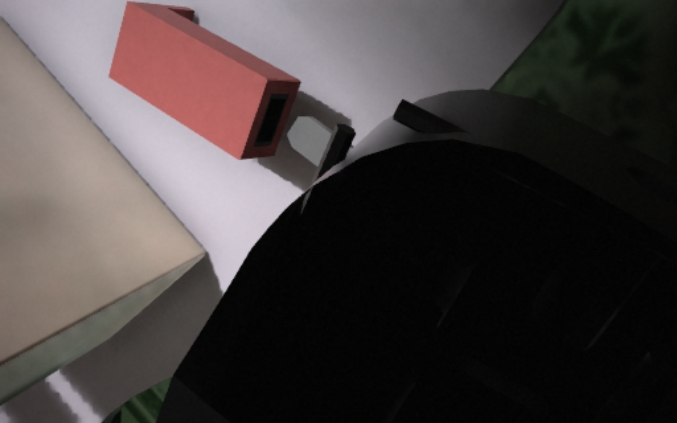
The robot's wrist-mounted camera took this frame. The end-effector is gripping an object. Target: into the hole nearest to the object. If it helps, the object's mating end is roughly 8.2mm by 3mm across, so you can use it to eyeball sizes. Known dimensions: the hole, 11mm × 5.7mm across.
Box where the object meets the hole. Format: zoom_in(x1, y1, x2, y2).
zoom_in(210, 50, 350, 190)
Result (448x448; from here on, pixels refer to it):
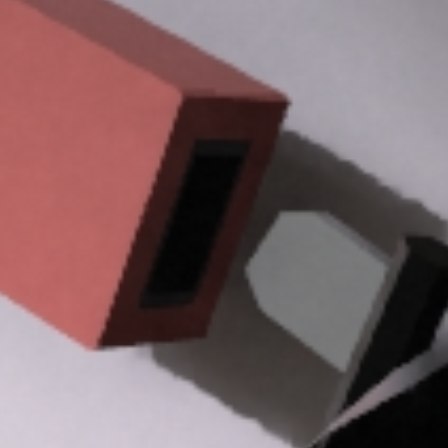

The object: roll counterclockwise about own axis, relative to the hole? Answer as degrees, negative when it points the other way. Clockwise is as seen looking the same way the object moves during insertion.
-4

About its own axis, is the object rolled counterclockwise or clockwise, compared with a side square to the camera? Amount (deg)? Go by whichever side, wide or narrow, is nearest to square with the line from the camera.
Counterclockwise, 18°
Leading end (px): [267, 241]
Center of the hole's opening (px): [194, 225]
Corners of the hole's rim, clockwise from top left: [195, 154], [242, 155], [193, 291], [146, 295]
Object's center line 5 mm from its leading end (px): [319, 279]
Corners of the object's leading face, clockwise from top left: [281, 200], [297, 201], [254, 280], [238, 280]
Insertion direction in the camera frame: [-0.78, -0.49, 0.39]
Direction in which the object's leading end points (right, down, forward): [-0.75, -0.59, 0.31]
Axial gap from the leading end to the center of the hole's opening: 0.0059 m
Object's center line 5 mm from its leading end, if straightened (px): [321, 272]
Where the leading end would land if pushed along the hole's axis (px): [205, 204]
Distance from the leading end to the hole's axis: 0.0016 m
